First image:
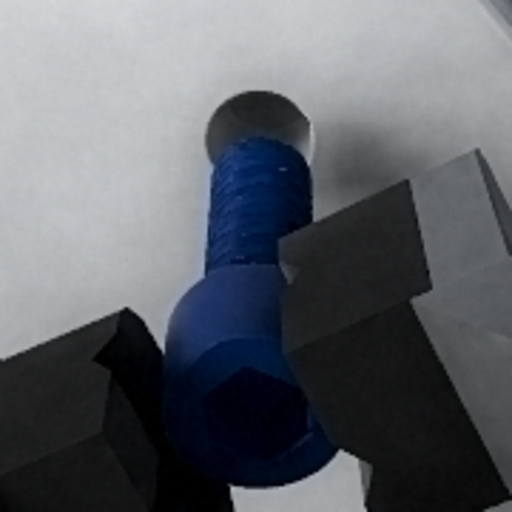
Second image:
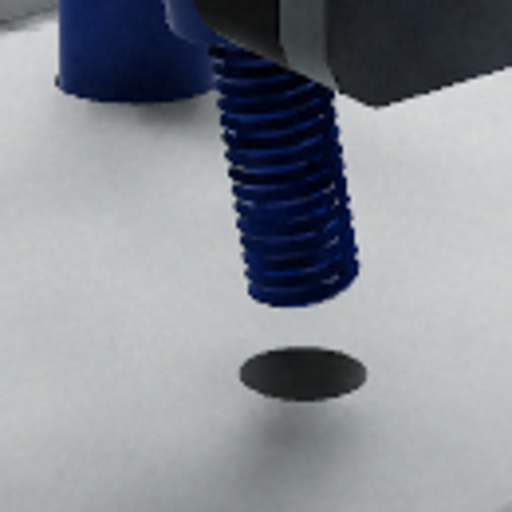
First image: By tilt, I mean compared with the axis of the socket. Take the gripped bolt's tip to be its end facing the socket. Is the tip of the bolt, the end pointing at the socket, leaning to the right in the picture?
No
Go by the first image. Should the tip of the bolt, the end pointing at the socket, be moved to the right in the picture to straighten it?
Yes
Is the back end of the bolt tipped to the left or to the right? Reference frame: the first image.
right
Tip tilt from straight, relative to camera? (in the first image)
9° toward the camera.
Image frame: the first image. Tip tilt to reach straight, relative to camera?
9° away from the camera.
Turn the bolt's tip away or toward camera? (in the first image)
away
